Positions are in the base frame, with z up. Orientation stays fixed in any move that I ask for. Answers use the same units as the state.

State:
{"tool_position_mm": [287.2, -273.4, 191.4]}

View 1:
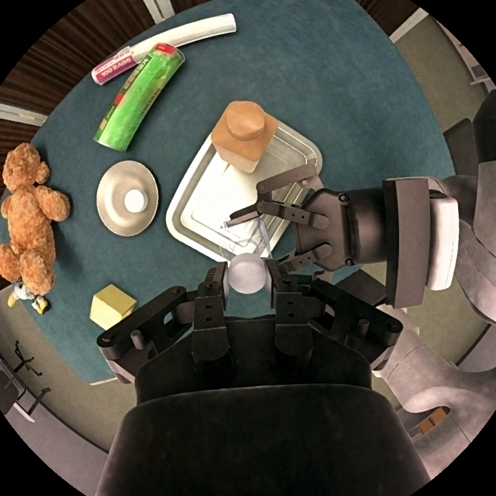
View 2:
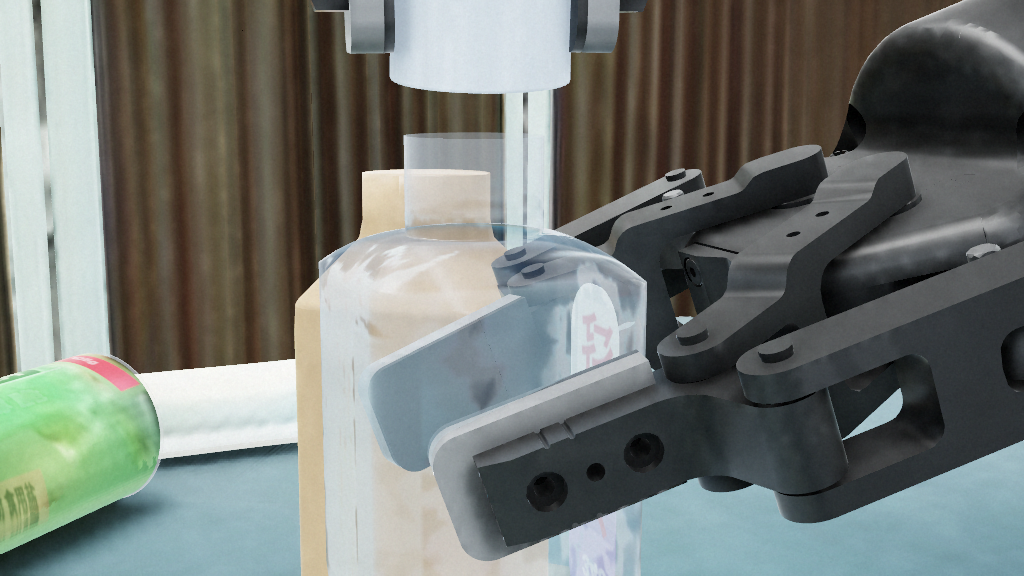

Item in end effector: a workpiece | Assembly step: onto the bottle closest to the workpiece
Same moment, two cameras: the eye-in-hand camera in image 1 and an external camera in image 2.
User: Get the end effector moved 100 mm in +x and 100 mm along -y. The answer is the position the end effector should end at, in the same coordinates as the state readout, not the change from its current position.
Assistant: [387.2, -373.4, 191.4]
